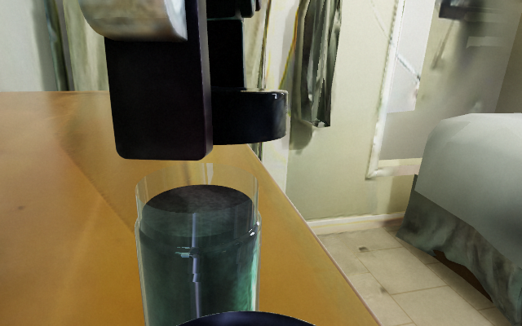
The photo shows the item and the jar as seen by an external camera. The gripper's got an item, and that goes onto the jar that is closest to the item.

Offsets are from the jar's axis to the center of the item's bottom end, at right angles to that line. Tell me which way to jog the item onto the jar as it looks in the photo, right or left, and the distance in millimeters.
Left, 5 millimeters
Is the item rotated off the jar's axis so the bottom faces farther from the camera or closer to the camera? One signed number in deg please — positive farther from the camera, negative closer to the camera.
-7
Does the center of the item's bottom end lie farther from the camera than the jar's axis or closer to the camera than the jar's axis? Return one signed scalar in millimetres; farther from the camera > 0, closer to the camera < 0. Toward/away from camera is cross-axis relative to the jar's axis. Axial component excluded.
-2
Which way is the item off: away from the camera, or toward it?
toward
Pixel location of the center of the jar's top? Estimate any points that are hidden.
(199, 206)
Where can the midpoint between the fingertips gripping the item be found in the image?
(197, 142)
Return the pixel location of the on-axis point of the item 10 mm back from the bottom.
(213, 98)
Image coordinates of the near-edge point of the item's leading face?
(216, 145)
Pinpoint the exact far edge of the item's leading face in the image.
(211, 122)
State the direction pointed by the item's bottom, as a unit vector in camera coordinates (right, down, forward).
[-0.03, 0.97, 0.23]
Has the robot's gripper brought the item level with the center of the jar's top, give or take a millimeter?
no
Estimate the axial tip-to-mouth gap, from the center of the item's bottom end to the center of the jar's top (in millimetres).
26
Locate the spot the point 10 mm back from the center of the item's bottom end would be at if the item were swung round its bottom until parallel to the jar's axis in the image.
(212, 99)
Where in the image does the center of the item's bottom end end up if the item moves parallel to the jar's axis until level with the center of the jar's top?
(214, 208)
